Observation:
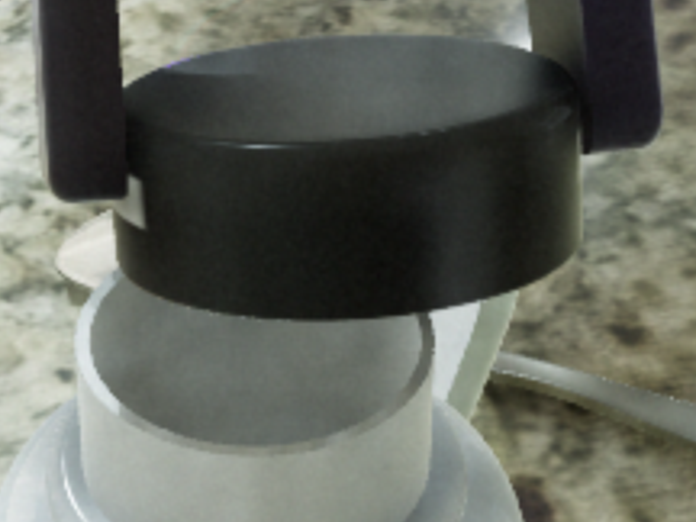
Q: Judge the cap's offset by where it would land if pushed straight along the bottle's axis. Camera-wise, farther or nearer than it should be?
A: Farther
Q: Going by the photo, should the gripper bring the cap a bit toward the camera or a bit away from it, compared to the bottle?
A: A bit toward the camera, 1.0 mm.
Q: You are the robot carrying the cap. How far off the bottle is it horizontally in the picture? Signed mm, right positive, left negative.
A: +8.1 mm
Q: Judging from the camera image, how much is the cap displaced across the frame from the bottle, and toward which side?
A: 8.1 mm toward the right
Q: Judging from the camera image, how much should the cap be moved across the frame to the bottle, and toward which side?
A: 8.1 mm toward the left
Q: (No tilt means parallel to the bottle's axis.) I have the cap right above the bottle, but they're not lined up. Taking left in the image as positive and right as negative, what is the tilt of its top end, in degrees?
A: 4°
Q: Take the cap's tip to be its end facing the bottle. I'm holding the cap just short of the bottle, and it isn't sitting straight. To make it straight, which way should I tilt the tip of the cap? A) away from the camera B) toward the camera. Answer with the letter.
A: A
